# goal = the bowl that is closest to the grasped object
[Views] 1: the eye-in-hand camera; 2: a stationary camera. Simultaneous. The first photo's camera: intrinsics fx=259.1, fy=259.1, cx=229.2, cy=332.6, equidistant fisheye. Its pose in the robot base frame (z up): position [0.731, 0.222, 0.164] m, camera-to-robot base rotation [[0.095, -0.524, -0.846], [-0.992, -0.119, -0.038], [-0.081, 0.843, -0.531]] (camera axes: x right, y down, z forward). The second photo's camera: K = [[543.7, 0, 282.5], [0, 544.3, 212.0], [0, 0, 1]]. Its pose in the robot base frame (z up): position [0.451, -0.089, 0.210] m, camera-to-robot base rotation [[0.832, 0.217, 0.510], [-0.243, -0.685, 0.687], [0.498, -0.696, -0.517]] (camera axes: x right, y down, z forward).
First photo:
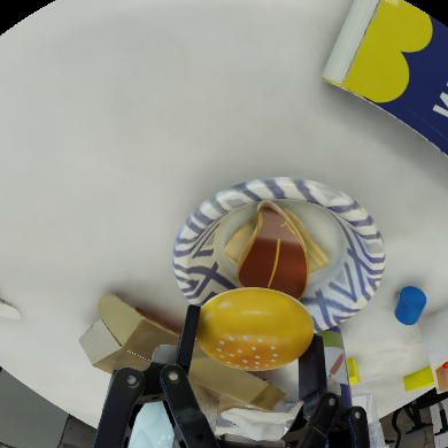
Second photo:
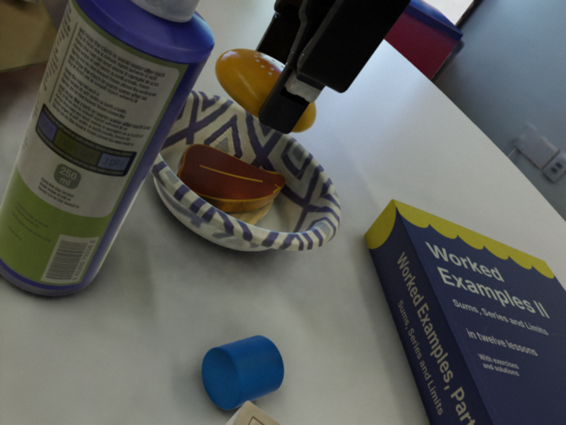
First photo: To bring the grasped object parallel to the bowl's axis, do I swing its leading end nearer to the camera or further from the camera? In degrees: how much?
2.4° nearer
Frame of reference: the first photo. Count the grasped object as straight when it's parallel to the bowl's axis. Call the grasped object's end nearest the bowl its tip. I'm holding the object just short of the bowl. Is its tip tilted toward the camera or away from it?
Away from the camera.
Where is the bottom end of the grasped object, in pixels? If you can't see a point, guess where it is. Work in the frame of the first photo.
(253, 326)
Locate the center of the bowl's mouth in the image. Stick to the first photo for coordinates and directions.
(279, 282)
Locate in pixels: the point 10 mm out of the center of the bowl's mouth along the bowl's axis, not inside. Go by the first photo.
(280, 293)
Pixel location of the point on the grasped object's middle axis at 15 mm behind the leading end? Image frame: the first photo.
(253, 347)
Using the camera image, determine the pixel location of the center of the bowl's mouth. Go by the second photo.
(245, 158)
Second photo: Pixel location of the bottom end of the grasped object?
(262, 97)
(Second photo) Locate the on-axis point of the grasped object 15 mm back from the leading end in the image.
(275, 78)
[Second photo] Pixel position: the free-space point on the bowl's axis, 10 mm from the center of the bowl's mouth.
(253, 147)
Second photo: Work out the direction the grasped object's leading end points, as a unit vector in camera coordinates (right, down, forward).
[-0.53, 0.69, 0.49]
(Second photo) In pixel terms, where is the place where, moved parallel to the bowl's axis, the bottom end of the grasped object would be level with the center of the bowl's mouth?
(236, 141)
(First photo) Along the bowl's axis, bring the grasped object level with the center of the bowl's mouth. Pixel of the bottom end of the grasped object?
(255, 282)
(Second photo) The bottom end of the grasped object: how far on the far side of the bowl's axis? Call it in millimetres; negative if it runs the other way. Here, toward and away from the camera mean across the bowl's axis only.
13.0
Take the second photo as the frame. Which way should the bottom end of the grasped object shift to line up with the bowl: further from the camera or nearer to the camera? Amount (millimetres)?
13.0 mm nearer
